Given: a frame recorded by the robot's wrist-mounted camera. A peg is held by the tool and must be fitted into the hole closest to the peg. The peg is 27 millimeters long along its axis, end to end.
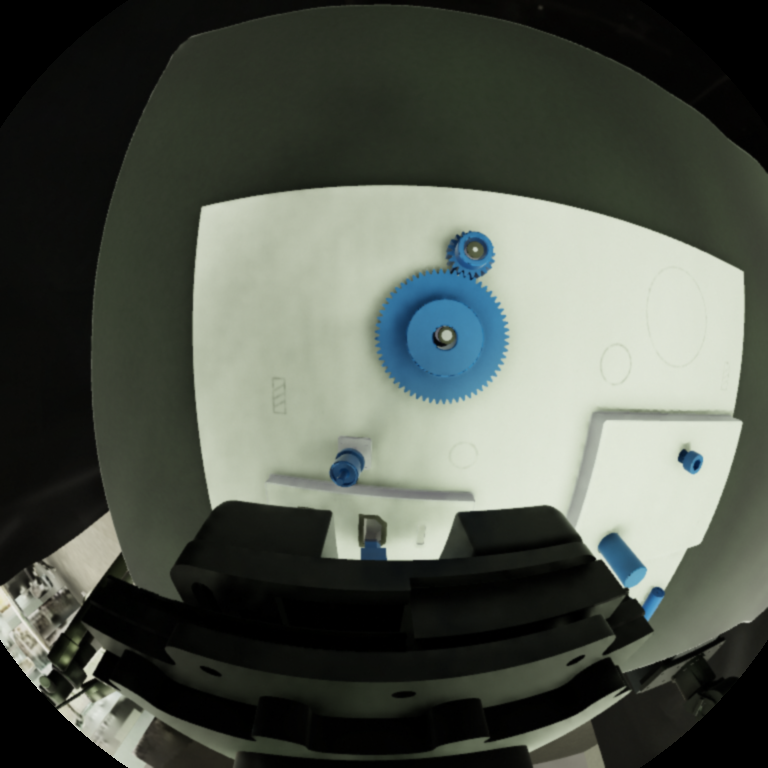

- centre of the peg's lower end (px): [372, 551]
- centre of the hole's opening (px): [372, 532]
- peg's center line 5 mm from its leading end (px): [372, 557]
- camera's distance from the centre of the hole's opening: 18.4 cm
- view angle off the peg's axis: 38.9 degrees
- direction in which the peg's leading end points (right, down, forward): [-0.04, -0.15, 0.99]
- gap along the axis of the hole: 13.0 mm
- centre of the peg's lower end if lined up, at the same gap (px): [369, 546]
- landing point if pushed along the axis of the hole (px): [375, 536]

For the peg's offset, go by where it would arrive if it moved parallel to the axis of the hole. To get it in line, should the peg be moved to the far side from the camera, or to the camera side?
To the camera side, 2.8 mm.

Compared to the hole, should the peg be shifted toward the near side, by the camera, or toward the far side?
Toward the near side, 2.8 mm.

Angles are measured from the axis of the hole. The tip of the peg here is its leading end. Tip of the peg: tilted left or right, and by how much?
Left by 7.6°

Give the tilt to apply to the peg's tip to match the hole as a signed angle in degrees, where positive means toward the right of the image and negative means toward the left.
+7.6°
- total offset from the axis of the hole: 3.6 mm
